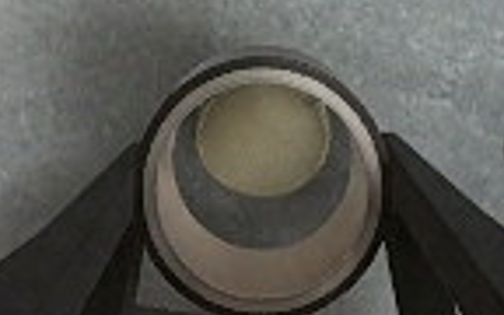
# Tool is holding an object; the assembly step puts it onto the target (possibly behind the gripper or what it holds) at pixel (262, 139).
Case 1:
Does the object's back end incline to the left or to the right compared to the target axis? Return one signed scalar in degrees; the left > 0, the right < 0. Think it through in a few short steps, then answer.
Leading end at [262, 157]
10 mm back along its center line: [262, 174]
If it were straight, that would be at [263, 186]
The difference has a component of 0.3 px to the left
At about 5.01 px/mm, that's 0.3 / 5.01 = 0.1 mm
Its back end leans asin(0.1 / 10) = 1° that way, so its leading end points to the right
Answer: 1

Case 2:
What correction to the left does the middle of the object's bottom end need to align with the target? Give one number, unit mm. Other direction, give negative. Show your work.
Leading end at [262, 157], target at [262, 139]
Gap along the axis ≈ 7.6 mm
Pushed straight on, it lands at [261, 137]
Its miss has a component of 1.0 px to the left
Scale that way ≈ 4.29 px/mm
Offset = 1.0 / 4.29 = 0.2 mm
Answer: -0.2

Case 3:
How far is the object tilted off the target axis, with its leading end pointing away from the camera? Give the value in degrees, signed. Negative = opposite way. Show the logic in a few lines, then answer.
If it were straight, the object would be seen about 33° from end-on
It's seen about 19° from end-on
Its back end leans 33 - 19 = 14° nearer to the camera, so its leading end points further from the camera
Answer: 14

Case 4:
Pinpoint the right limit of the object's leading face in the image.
[373, 153]
